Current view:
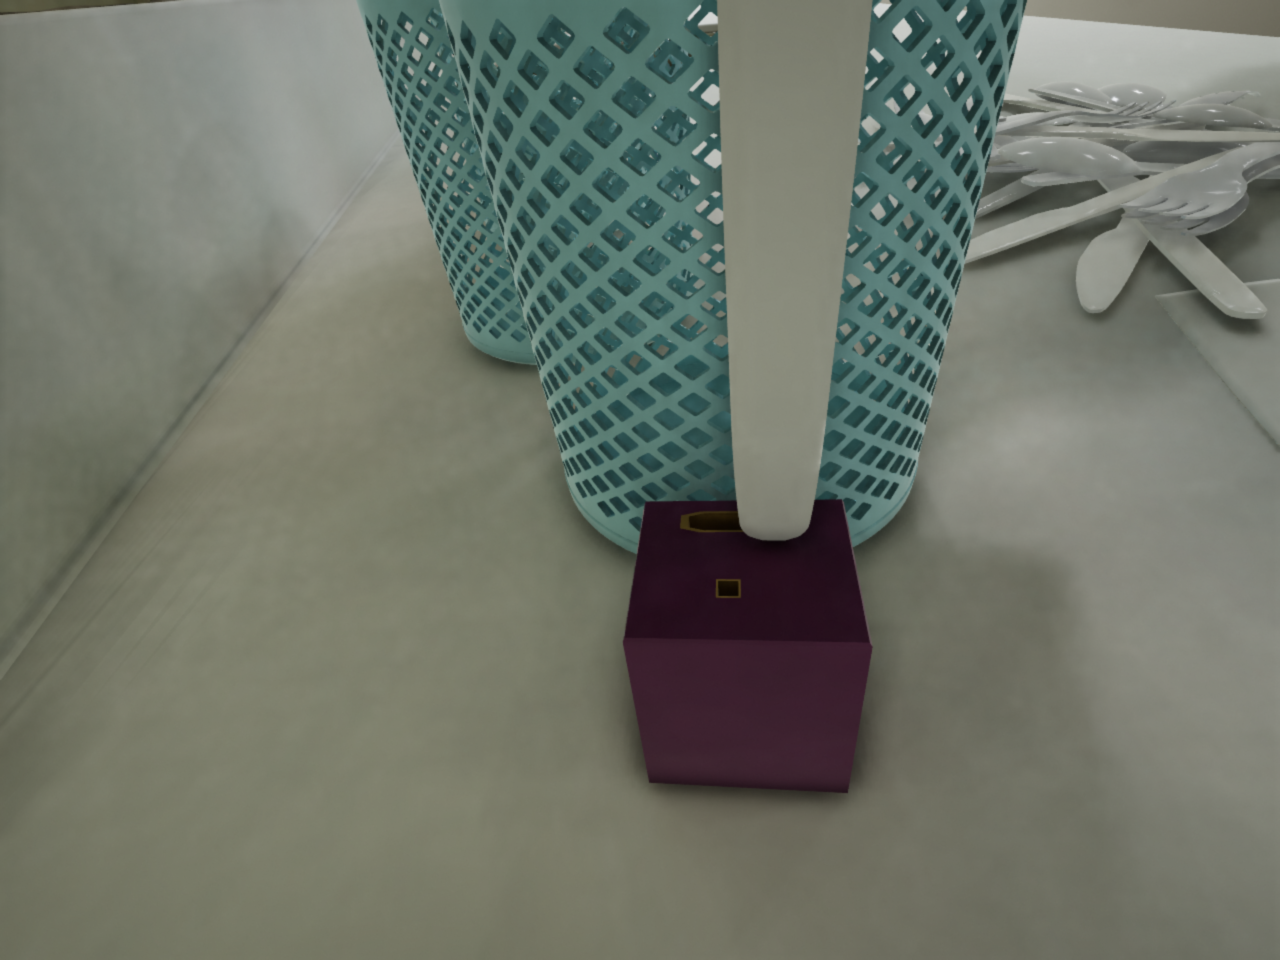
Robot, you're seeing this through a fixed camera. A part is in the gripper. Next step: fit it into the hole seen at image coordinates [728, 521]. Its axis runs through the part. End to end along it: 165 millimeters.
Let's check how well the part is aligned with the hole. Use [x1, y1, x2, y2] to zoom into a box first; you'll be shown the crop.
[600, 240, 970, 610]
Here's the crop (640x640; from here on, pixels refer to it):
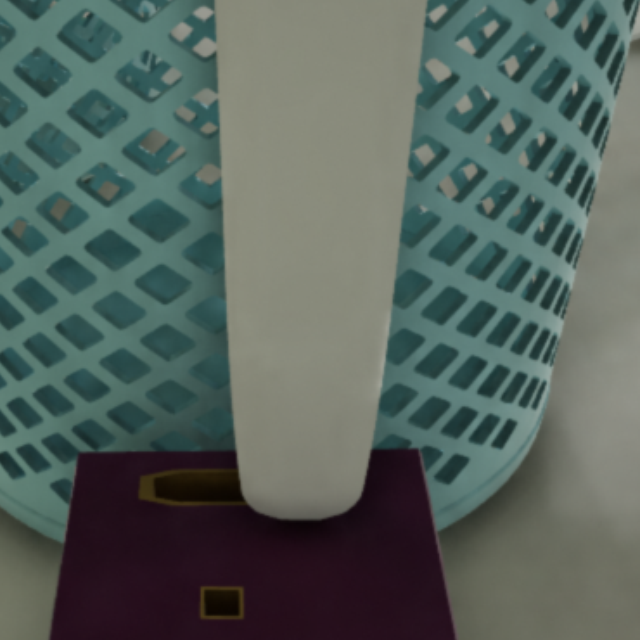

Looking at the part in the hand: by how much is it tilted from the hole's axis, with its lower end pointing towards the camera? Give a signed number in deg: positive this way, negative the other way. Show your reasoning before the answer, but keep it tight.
Lower end at [300, 512]
30 mm back along its center line: [308, 164]
If it were straight, that would be at [308, 167]
The difference has a component of 2.9 px farther from the camera
At about 7.12 px/mm, that's 2.9 / 7.12 = 0.4 mm
Its top leans asin(0.4 / 30) = 1° that way, so its lower end points closer to the camera
Final answer: +1

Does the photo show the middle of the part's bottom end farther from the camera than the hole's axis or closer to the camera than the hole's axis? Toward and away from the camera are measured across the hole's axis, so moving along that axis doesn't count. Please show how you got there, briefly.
Lower end at [300, 512], hole at [222, 486]
Gap along the axis ≈ 0.6 mm
Pushed straight in, it lands at [300, 517]
Its miss has a component of 30.4 px closer to the camera
Scale that way ≈ 8.31 px/mm
Offset = 30.4 / 8.31 = 3.7 mm
Final answer: Closer
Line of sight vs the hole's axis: 48°
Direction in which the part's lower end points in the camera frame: [0.10, 0.79, 0.60]
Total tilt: 1°
